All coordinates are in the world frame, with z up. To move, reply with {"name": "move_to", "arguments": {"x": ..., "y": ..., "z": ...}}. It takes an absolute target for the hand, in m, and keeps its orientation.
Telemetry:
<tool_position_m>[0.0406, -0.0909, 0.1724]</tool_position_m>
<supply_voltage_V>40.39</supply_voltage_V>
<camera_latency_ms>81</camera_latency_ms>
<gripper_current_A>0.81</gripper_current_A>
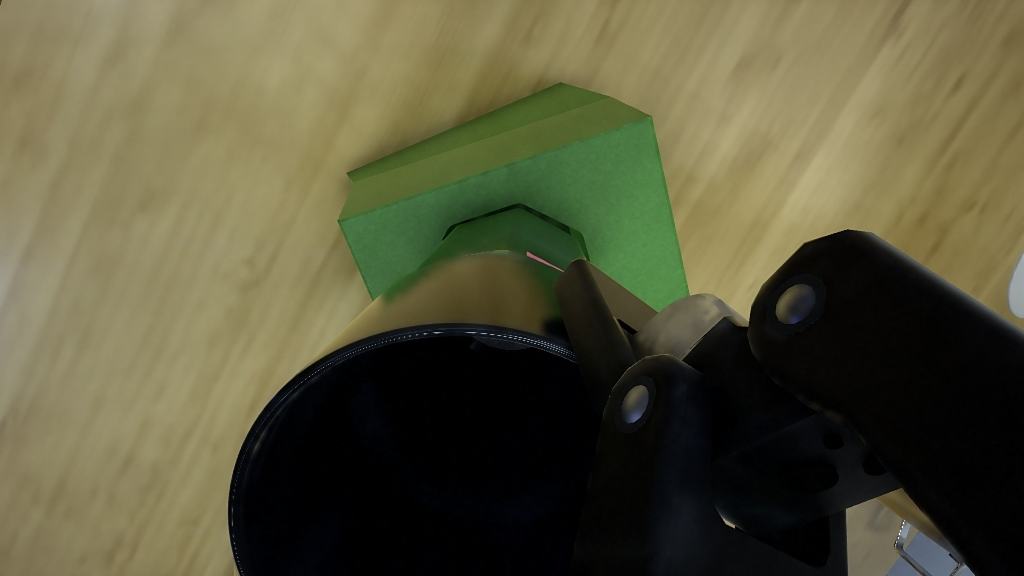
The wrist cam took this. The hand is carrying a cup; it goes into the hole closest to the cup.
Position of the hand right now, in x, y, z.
[0.0406, -0.0909, 0.1724]
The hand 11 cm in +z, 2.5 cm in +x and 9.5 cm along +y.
{"name": "move_to", "arguments": {"x": 0.0656, "y": 0.0041, "z": 0.2824}}
